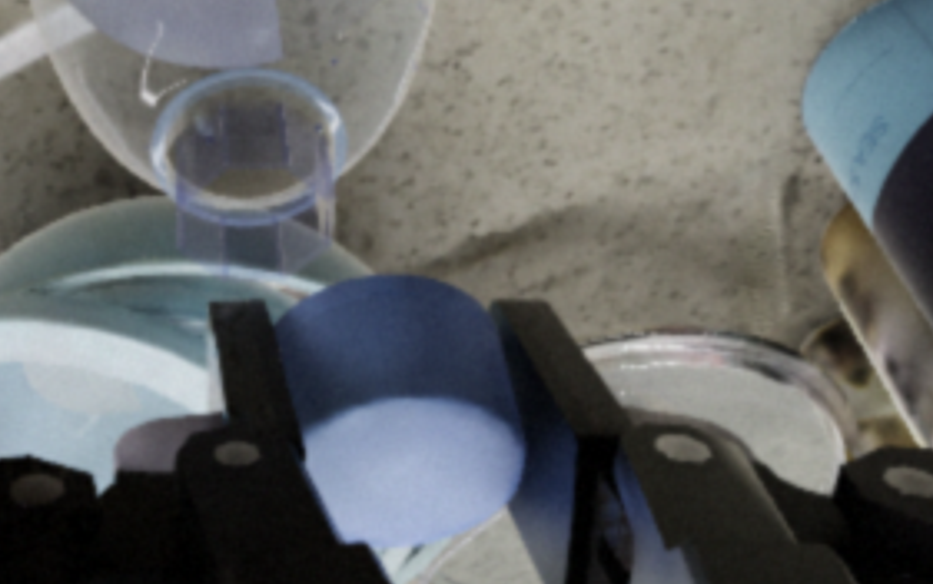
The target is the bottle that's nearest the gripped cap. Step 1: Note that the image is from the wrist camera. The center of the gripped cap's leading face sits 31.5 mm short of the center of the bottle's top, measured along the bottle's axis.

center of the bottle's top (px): (255, 223)
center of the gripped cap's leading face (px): (379, 358)
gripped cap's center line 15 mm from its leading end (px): (396, 453)
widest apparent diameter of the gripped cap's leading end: 241 px
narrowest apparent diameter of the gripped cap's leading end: 159 px
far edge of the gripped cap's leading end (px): (386, 433)
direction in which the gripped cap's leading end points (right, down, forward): [-0.01, -0.65, 0.76]
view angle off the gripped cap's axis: 48.5 degrees
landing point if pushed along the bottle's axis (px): (350, 198)
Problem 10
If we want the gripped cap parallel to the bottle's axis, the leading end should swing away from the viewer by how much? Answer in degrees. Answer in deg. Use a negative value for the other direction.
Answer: 1.2
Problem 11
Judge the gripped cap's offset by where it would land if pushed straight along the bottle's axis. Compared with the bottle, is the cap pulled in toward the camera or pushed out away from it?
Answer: Pulled in
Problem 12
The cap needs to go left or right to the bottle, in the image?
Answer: Left
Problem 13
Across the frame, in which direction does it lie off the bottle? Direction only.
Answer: right
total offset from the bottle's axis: 14.3 mm
